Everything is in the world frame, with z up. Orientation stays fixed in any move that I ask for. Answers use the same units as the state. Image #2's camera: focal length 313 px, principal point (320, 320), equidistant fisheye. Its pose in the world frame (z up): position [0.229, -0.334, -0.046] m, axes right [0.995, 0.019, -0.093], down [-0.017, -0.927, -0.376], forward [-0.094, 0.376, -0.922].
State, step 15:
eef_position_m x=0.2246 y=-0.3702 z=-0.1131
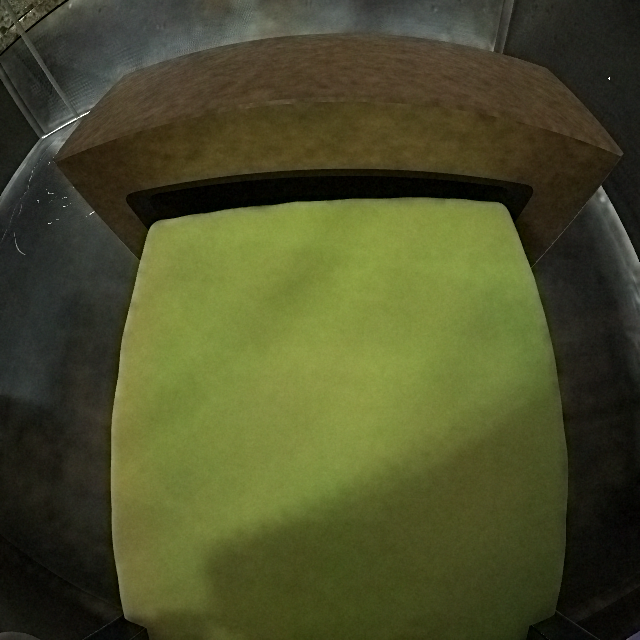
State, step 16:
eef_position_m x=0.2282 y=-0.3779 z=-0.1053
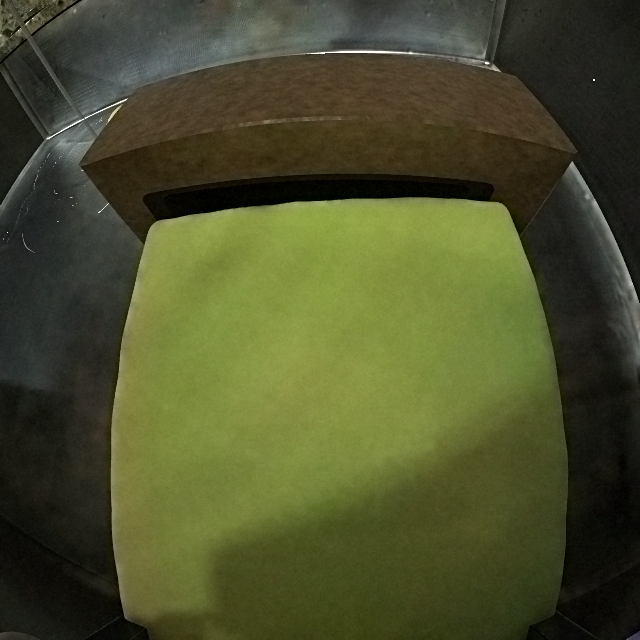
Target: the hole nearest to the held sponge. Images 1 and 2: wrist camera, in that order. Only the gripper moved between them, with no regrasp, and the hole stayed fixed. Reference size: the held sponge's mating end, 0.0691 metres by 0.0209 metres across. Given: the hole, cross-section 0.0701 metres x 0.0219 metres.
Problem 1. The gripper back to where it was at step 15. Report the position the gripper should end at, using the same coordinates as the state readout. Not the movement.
x=0.2246 y=-0.3702 z=-0.1131
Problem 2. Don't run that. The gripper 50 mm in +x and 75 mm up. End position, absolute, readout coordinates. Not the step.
x=0.2782 y=-0.3779 z=-0.0303
